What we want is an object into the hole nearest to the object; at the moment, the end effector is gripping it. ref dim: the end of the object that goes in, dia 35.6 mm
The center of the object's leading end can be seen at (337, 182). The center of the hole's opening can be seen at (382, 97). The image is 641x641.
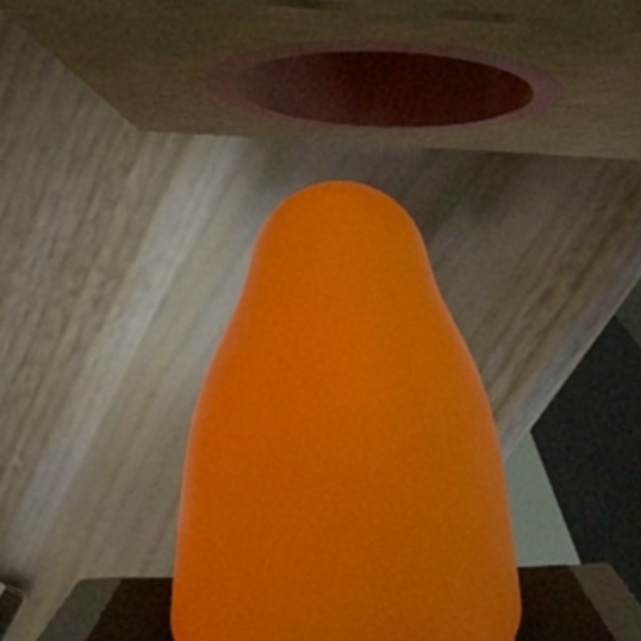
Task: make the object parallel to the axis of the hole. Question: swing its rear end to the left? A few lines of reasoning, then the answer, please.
Leading end at (337, 182)
30 mm back along its center line: (343, 441)
If it were straight, that would be at (326, 437)
The difference has a component of 17.5 px to the right
At about 8.65 px/mm, that's 17.5 / 8.65 = 2.0 mm
Its rear end leans asin(2.0 / 30) = 4° that way, so its leading end points to the left
So: yes
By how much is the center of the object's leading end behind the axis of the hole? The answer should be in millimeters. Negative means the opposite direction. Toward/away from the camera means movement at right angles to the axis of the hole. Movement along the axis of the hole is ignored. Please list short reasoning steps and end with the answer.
Leading end at (337, 182), hole at (382, 97)
Gap along the axis ≈ 11.2 mm
Pushed straight in, it lands at (341, 92)
Its miss has a component of 3.4 px toward the viewer
Scale that way ≈ 2.01 px/mm
Offset = 3.4 / 2.01 = 1.7 mm
So: -1.7
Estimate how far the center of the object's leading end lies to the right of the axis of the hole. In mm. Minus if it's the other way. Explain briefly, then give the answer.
Leading end at (337, 182), hole at (382, 97)
Gap along the axis ≈ 11.2 mm
Pushed straight in, it lands at (341, 92)
Its miss has a component of 41.1 px to the left
Scale that way ≈ 8.07 px/mm
Offset = 41.1 / 8.07 = 5.1 mm
So: -5.1
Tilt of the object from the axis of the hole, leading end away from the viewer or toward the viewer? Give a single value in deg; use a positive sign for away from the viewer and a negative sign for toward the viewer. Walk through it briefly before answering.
If it were straight, the object would be seen about 83° from end-on
It's seen about 79° from end-on
Its rear end leans 83 - 79 = 4° toward the viewer, so its leading end points away from the viewer
So: 4
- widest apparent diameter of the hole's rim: 300 px
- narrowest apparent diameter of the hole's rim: 75 px
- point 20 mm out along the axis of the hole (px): (376, 257)
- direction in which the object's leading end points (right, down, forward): [-0.03, -0.99, 0.16]
